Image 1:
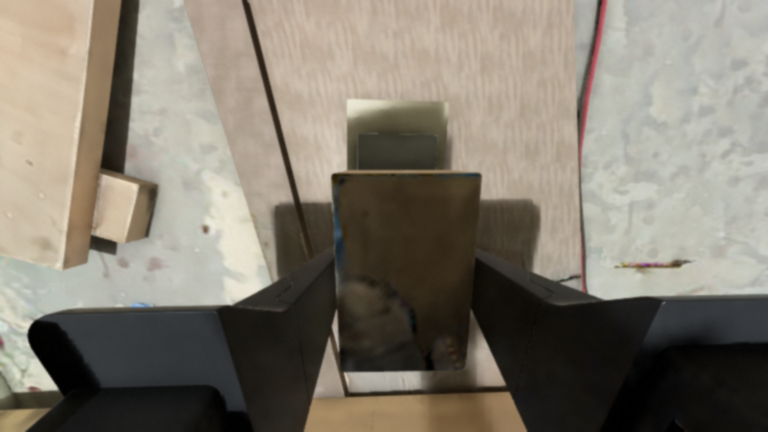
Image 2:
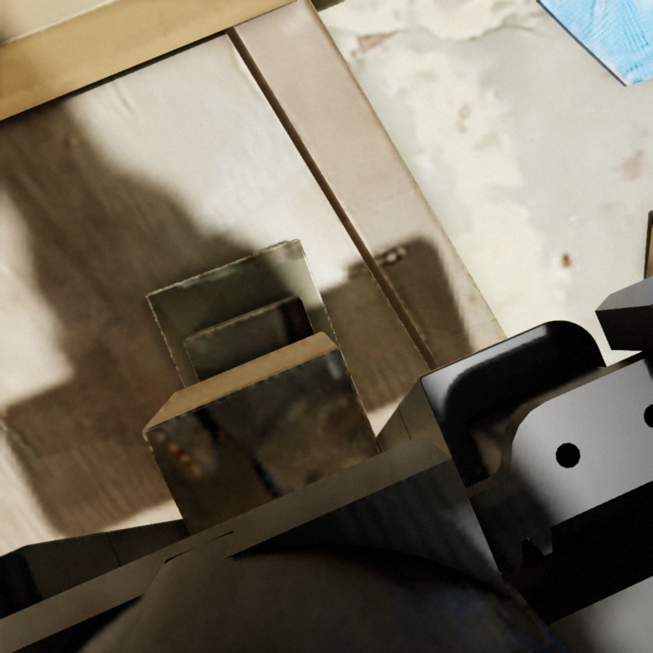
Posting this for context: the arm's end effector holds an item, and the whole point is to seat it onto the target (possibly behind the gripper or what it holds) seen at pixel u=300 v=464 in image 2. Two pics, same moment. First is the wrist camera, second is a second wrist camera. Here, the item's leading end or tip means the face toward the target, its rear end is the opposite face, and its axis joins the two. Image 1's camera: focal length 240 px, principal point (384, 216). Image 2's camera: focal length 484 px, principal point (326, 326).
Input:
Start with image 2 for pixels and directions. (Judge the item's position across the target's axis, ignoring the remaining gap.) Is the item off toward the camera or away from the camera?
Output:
toward the camera

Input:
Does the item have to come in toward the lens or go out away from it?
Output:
out

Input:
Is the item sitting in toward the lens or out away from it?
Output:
in

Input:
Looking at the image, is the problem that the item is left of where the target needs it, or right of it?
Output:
It's left of it.

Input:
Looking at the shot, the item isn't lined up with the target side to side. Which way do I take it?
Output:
Right

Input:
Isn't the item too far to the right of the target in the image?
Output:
No
